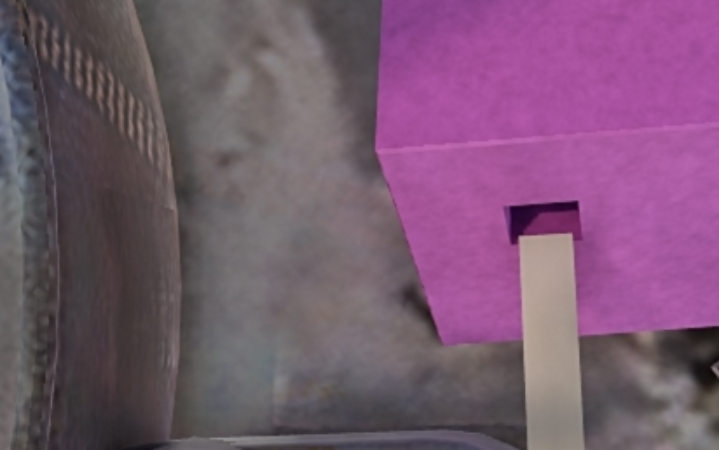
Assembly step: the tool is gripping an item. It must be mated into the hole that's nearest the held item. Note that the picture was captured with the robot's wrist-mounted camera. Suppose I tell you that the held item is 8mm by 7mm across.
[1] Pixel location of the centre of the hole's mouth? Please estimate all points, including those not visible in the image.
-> [543, 223]
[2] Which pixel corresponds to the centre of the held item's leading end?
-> [546, 243]
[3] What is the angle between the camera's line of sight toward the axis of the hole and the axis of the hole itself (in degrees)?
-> 55 deg
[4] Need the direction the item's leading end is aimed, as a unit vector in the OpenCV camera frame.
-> [-0.05, -0.96, 0.27]
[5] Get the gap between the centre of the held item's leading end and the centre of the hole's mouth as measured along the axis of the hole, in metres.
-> 0.0024 m
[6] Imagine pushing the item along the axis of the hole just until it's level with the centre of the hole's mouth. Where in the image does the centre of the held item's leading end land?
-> [546, 230]
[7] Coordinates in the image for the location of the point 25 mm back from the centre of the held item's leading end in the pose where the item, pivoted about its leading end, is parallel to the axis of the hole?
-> [552, 389]
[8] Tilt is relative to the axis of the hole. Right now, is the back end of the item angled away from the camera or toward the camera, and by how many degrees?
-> Away from the camera, 12 degrees
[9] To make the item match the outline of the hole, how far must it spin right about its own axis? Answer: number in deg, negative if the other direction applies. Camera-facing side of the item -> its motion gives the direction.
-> -2
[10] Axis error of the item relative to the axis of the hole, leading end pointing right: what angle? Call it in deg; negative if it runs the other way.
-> -1
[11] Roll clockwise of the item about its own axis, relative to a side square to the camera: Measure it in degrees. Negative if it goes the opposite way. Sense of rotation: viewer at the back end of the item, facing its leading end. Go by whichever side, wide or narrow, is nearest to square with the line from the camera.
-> -2
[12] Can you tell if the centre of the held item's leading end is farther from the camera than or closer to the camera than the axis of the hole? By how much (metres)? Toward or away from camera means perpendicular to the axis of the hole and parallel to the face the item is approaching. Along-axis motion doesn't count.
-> farther, 0.0018 m
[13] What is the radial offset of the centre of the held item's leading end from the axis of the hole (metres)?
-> 0.0019 m
